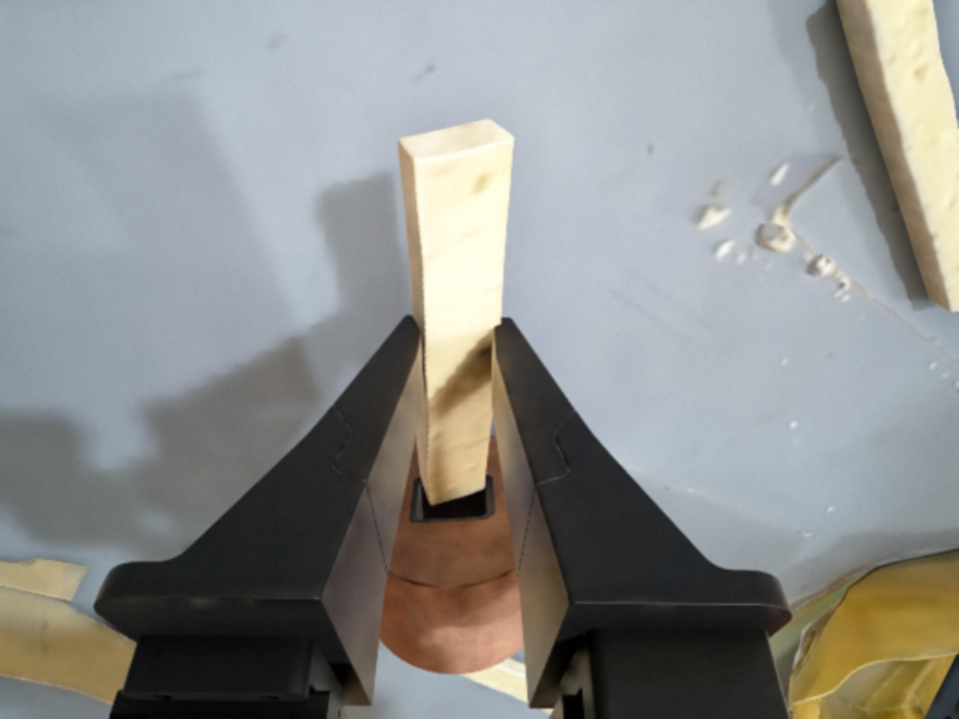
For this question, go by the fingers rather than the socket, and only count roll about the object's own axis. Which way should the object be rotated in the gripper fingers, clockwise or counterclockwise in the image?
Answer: Clockwise

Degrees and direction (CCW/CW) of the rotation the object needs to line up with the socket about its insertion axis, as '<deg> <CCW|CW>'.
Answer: 18 CW

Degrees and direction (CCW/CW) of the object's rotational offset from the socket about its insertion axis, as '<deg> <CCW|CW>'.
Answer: 18 CCW

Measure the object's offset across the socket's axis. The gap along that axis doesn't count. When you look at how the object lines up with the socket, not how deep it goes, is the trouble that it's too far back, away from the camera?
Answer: Yes

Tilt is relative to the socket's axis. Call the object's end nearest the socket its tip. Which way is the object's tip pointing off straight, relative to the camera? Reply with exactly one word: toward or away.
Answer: away
